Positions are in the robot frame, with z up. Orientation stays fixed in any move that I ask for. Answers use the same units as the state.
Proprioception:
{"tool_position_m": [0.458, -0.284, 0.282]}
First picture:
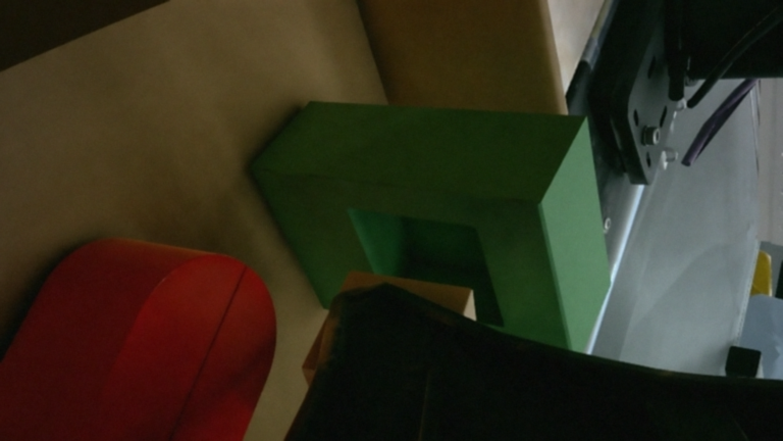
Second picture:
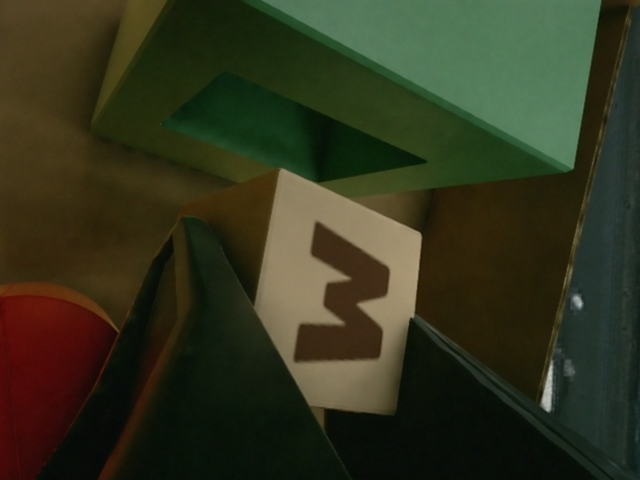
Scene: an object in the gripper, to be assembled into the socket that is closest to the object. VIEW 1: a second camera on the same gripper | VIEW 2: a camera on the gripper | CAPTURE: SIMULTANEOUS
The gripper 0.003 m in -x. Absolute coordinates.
[0.455, -0.284, 0.282]
